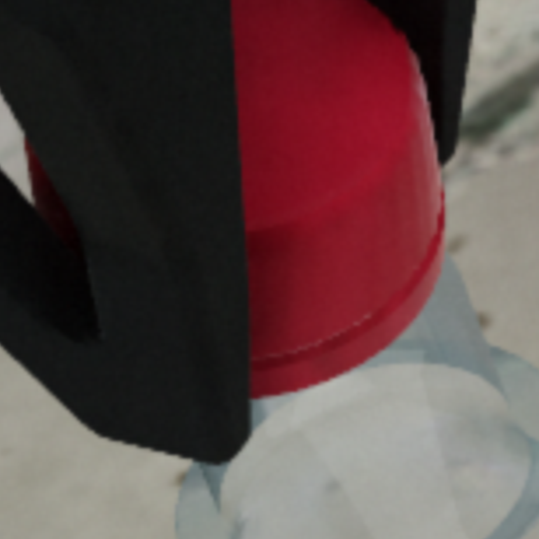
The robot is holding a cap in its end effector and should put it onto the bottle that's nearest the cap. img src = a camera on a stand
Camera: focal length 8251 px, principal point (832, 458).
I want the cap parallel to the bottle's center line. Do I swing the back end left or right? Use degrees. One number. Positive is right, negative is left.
-9
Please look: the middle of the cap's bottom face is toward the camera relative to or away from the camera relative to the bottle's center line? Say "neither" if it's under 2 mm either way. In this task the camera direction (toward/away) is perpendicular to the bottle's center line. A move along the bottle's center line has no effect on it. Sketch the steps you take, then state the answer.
Bottom at (246, 251), bottle at (313, 327)
Gap along the axis ≈ 7.2 mm
Pushed straight on, it lands at (273, 319)
Its miss has a component of 22.3 px away from the camera
Scale that way ≈ 7.51 px/mm
Offset = 22.3 / 7.51 = 3.0 mm
Answer: Away
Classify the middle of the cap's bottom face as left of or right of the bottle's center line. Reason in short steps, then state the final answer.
Bottom at (246, 251), bottle at (313, 327)
Gap along the axis ≈ 7.2 mm
Pushed straight on, it lands at (273, 319)
Its miss has a component of 33.7 px left
Scale that way ≈ 12.57 px/mm
Offset = 33.7 / 12.57 = 2.7 mm
Answer: Left
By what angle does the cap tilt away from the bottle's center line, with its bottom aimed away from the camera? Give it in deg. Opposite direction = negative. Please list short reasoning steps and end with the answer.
Bottom at (246, 251)
10 mm back along its center line: (232, 164)
If it were straight, that would be at (208, 155)
The difference has a component of 14.3 px toward the camera
At about 7.41 px/mm, that's 14.3 / 7.41 = 1.9 mm
Its back end leans asin(1.9 / 10) = 11° that way, so its bottom points away from the camera
Answer: 11
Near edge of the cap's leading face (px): (295, 392)
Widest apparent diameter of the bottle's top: 313 px
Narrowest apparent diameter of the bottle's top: 187 px
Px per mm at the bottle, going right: 12.6
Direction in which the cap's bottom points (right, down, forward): [0.05, 0.66, 0.75]
